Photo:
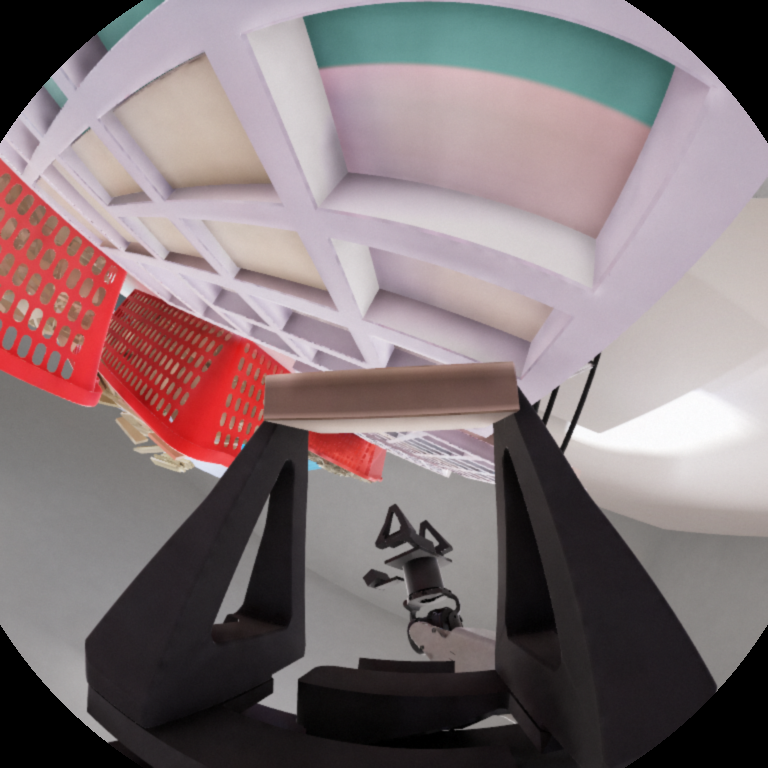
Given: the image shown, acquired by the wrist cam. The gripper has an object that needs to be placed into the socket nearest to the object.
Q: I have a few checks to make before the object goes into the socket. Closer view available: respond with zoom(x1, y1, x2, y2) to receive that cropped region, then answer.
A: zoom(90, 100, 560, 570)
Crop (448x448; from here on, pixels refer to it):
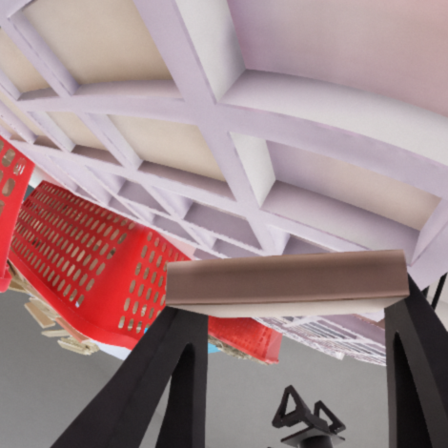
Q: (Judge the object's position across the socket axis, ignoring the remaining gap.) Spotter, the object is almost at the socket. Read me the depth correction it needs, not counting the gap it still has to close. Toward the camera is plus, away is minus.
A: +4.3 mm
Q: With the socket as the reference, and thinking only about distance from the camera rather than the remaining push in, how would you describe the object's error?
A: Further from the camera than the target
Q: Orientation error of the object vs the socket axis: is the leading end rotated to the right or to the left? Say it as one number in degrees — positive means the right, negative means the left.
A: -26
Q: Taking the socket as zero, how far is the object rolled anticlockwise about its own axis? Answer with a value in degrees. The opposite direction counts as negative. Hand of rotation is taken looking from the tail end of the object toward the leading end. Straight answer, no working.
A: 0
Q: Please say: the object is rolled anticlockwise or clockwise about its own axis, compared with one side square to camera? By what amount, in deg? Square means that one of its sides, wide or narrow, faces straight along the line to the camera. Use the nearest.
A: 6 degrees anticlockwise
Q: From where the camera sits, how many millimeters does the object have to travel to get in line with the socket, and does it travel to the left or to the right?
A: 3.6 mm, to the right
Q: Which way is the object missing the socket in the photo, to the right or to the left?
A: It's missing it to the left.
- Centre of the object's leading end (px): (289, 273)
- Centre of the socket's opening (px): (335, 205)
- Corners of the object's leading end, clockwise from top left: (166, 261), (405, 248), (375, 281), (219, 288)
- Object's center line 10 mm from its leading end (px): (290, 311)
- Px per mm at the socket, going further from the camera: 1.7
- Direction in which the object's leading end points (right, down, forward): [-0.02, -0.97, 0.22]
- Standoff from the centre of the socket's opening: 21.8 mm
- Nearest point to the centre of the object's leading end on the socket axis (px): (304, 276)
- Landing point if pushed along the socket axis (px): (320, 206)
